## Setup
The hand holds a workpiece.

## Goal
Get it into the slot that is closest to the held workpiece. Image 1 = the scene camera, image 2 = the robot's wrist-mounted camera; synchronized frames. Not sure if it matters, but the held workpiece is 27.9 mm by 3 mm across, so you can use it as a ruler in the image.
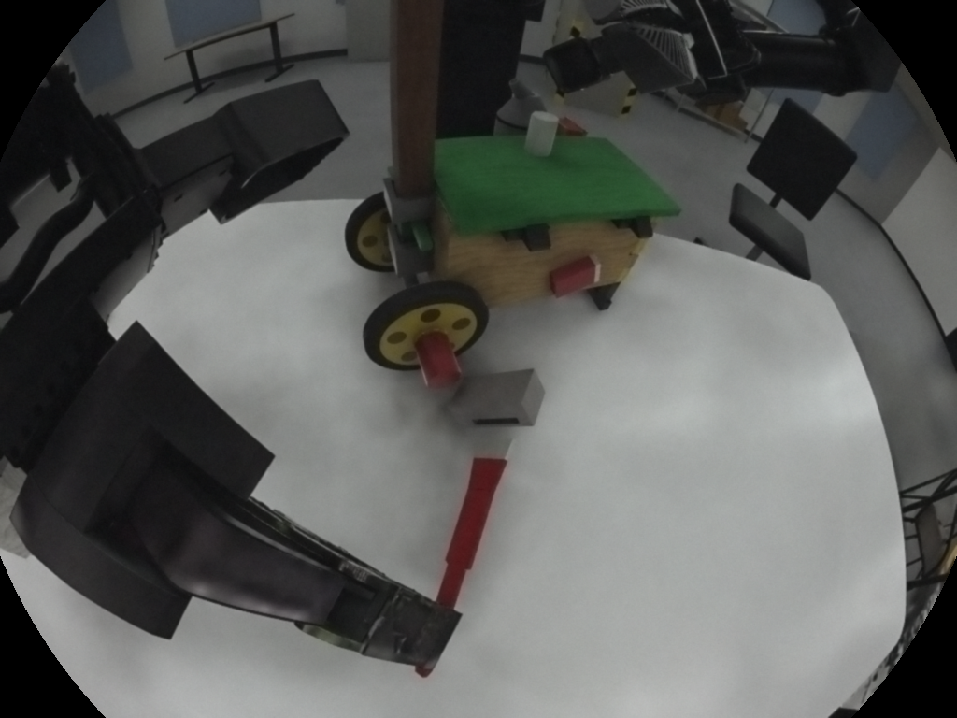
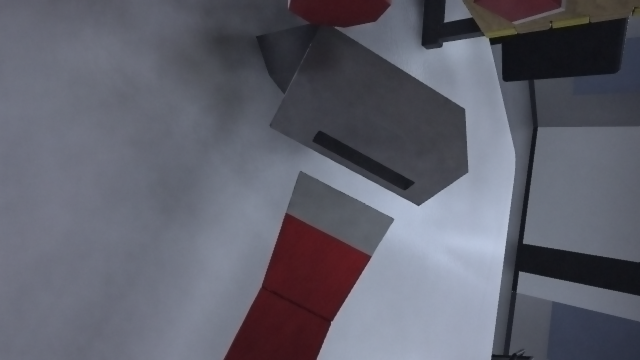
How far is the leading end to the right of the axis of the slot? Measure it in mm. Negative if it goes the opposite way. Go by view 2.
-2.7

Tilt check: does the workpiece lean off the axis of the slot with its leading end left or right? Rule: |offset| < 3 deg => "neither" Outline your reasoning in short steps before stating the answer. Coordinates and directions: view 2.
Leading end at [346, 196]
30 mm back along its center line: [295, 304]
If it were straight, that would be at [320, 305]
The difference has a component of 25.4 px left
At about 4.53 px/mm, that's 25.4 / 4.53 = 5.6 mm
Its back end leans asin(5.6 / 30) = 11° that way, so its leading end points right
Final answer: Right

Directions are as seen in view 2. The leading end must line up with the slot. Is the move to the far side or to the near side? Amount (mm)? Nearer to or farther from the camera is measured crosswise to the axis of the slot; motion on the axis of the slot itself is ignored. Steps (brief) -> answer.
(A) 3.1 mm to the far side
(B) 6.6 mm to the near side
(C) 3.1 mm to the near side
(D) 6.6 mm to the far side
View 2: leading end at [346, 196], slot at [364, 162]
View 1: leading end at [495, 439], slot at [495, 421]
Let g be the gap along the axis, d the offset away from view 2's camera, and s the offset to the right in view 2
s ≈ -2.7 mm
In view 2 it looks 9.8 mm out along the axis: 0.72 g + 0.69 d + 0.01 s = 9.8
In view 1 it looks 4.5 mm across the axis (right is positive): 0.88 d + 0.47 s = 4.5
Solving: g = 7.4 mm, d = 6.6 mm
Final answer: B

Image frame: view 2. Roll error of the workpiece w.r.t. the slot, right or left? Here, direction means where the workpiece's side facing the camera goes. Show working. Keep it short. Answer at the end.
Across its leading end, its midline runs from [299, 172] to [393, 220]
Matched to the slot, that would run from [301, 168] to [388, 222]
So it's rolled about 10° left
Final answer: Left

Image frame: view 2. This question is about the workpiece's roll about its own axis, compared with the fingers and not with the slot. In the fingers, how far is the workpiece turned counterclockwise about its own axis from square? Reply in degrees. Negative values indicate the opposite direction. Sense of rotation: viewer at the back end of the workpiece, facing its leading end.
+8

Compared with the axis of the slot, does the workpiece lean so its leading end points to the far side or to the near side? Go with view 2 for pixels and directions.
Near side

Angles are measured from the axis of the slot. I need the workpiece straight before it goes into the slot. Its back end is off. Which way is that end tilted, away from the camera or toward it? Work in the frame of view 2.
Away from the camera.
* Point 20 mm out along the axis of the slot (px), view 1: [482, 449]
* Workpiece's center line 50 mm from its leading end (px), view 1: [470, 525]
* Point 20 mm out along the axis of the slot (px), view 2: [351, 224]
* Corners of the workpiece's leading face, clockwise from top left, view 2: [300, 169], [395, 218], [390, 221], [298, 174]
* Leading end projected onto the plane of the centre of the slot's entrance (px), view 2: [351, 175]
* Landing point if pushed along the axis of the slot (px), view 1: [500, 429]
